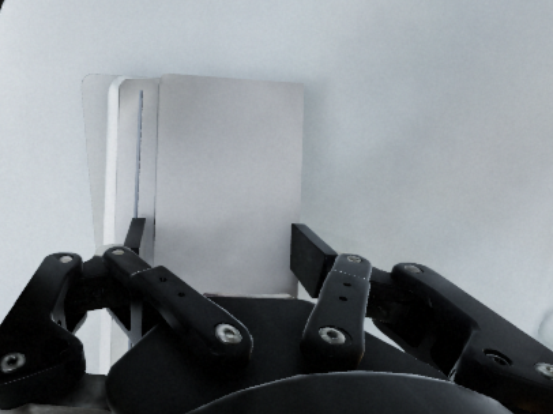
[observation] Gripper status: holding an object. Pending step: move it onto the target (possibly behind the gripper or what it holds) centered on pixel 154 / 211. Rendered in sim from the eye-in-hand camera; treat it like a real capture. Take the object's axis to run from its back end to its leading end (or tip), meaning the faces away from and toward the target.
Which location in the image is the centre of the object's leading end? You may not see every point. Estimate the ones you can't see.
(192, 241)
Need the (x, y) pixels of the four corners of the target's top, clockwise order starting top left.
(79, 73), (233, 78), (205, 304), (100, 304)
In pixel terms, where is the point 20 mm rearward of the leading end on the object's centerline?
(197, 241)
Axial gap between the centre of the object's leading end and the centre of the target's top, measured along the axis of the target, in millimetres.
Unclear from this far: probably 44 to 68 mm. A closer look would settle it.
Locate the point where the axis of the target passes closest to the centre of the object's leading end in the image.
(156, 250)
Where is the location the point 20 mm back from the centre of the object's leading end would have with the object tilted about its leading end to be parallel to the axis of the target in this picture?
(197, 260)
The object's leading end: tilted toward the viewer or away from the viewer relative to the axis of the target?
away
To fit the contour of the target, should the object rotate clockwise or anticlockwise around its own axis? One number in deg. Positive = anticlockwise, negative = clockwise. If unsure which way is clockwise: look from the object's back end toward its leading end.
1
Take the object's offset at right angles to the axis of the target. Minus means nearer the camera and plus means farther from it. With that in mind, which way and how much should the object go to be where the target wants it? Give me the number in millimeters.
+3 mm
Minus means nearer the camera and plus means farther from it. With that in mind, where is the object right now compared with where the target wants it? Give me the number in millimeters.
-3 mm
